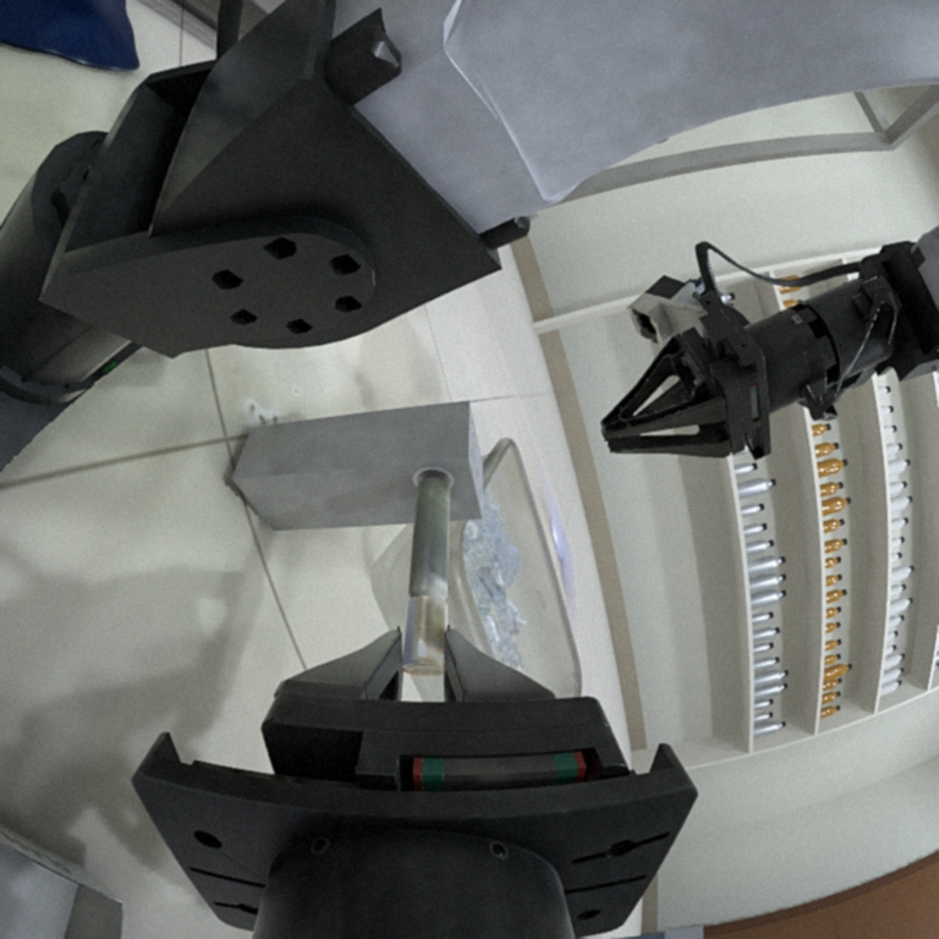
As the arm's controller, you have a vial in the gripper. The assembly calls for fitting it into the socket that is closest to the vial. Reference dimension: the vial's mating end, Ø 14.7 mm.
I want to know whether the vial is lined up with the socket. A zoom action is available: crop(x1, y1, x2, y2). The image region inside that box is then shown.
crop(340, 430, 530, 620)
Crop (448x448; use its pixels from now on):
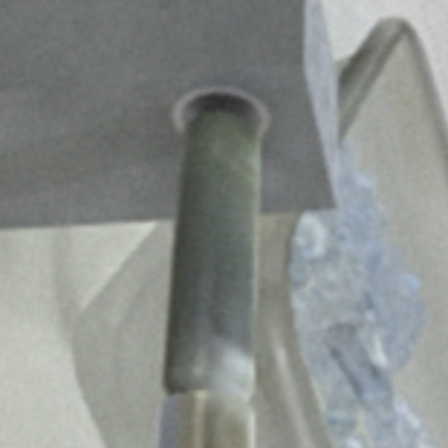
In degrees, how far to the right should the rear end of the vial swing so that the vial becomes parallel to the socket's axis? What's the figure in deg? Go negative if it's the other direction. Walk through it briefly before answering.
Leading end at x=221, y=133
50 mm back along its center line: x=207, y=377
If it were straight, that would be at x=203, y=380
The difference has a component of 3.7 px to the right
At about 6.27 px/mm, that's 3.7 / 6.27 = 0.6 mm
Its rear end leans asin(0.6 / 50) = 1° that way, so its leading end points to the left
=> -1
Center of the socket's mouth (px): x=221, y=118
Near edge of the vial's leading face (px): x=223, y=107
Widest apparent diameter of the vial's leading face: 78 px
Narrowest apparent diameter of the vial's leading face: 49 px
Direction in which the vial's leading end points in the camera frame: [0.00, -0.75, 0.66]
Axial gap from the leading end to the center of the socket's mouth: 5.0 mm
